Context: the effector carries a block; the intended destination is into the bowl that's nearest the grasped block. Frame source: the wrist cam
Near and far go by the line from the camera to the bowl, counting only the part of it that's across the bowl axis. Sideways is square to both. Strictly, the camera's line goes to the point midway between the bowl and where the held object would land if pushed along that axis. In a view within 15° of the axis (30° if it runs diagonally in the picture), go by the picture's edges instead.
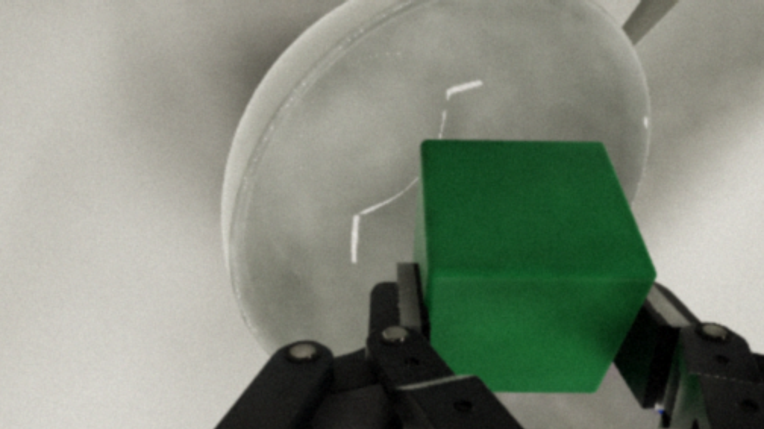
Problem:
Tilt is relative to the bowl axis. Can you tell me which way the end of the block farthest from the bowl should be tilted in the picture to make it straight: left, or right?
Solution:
Right
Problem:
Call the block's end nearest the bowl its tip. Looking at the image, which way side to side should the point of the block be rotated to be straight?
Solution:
Left
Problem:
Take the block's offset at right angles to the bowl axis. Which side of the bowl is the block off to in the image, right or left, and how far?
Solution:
Right, 13.0 mm
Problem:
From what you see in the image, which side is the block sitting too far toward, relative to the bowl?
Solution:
The right
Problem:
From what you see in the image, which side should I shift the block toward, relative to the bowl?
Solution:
The left
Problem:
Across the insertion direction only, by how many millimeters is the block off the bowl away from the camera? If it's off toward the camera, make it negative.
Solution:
-9.7 mm
